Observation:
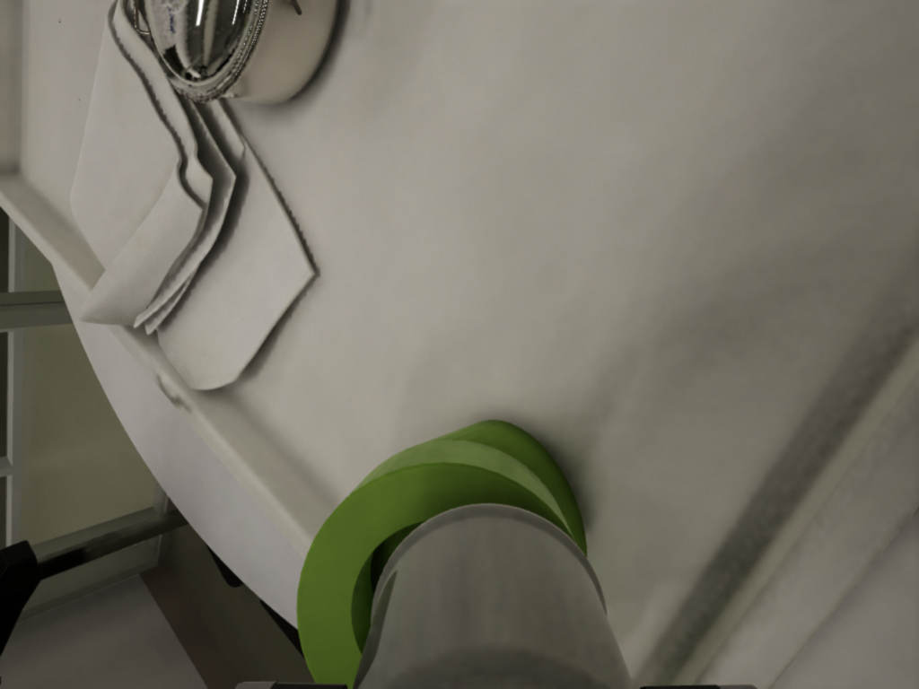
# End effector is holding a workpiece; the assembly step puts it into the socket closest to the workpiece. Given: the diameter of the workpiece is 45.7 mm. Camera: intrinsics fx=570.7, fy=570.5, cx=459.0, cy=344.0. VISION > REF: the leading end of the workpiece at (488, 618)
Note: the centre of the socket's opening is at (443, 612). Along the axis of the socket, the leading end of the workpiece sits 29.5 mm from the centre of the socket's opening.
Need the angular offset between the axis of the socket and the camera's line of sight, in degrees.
25

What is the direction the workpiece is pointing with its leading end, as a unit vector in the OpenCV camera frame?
[0.03, 0.02, 1.00]

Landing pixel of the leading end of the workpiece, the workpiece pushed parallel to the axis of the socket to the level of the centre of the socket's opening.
(487, 563)

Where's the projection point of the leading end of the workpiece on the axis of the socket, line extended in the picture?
(432, 680)

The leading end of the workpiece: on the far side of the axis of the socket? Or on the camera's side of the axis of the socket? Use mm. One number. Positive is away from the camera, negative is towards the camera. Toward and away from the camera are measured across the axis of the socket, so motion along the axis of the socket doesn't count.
-13.3

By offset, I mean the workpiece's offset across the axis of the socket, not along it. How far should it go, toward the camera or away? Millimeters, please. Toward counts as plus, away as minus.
-13.3 mm
